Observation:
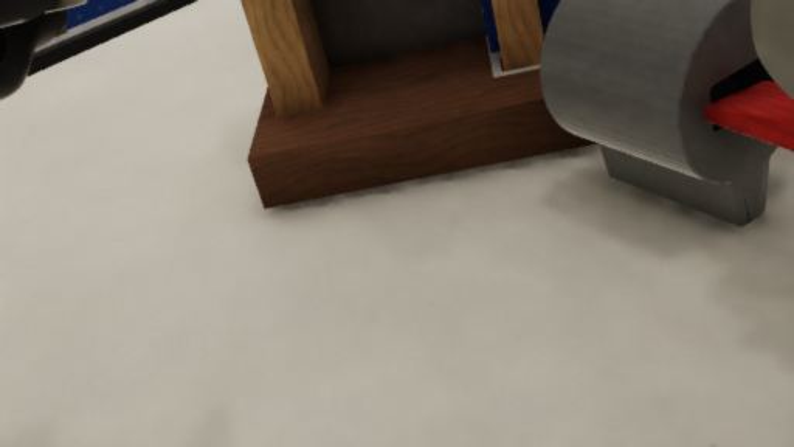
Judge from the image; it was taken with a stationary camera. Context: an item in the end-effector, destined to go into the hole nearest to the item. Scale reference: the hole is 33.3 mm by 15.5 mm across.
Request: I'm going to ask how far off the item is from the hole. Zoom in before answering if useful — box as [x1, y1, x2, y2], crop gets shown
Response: [584, 0, 794, 210]
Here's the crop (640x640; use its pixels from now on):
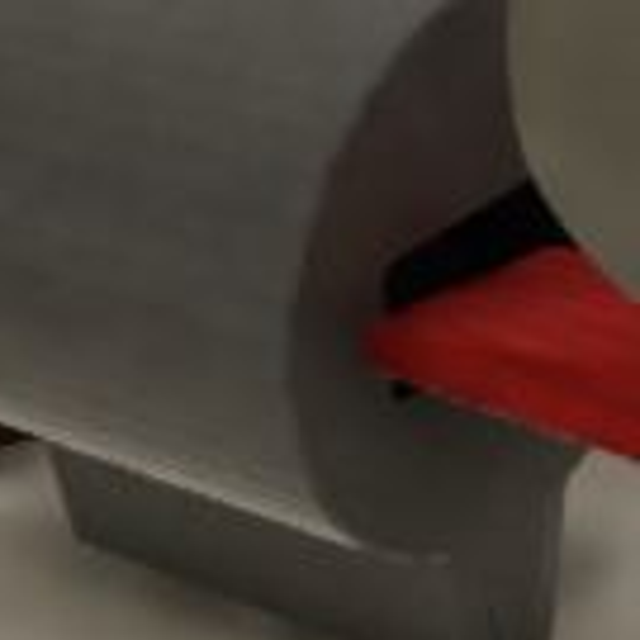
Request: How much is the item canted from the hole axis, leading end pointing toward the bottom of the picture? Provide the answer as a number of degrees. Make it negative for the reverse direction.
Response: +1
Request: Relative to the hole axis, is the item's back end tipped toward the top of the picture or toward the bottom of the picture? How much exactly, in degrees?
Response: 1° up
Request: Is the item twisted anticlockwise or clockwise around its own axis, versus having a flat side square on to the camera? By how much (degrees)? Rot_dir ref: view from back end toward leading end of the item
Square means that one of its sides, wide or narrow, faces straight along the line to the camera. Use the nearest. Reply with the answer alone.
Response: 25° anticlockwise
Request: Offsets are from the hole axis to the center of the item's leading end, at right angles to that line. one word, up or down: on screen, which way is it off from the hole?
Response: down
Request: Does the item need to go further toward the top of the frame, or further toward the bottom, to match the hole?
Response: Further toward the top
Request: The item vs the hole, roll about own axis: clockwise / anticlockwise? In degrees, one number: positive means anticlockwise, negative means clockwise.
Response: -8
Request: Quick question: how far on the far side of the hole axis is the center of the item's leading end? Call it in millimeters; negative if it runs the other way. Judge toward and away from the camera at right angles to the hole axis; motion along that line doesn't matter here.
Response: -5.6
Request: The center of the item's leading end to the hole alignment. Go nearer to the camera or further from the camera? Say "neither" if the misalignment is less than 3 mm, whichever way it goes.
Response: further
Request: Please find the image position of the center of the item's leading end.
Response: (456,306)
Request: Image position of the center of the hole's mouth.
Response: (497,270)
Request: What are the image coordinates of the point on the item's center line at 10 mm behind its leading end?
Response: (540,326)
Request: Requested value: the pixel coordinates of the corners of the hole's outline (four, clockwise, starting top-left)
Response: (382,267), (600,135), (605,272), (392,406)
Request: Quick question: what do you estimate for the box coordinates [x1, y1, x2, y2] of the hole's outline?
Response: [382, 135, 605, 406]
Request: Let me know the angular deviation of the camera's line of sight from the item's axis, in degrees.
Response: 54
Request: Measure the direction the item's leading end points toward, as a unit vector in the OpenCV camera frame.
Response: [-0.56, -0.29, 0.78]
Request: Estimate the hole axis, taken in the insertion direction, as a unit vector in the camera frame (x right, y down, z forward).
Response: [-0.57, -0.31, 0.76]
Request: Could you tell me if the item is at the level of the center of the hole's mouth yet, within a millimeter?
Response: yes
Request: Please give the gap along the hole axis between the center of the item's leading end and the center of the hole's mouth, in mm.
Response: 0.6
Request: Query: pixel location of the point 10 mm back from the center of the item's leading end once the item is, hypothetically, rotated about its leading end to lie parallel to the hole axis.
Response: (540,329)
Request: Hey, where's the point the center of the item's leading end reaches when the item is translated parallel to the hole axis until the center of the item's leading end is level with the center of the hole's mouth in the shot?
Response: (451,305)
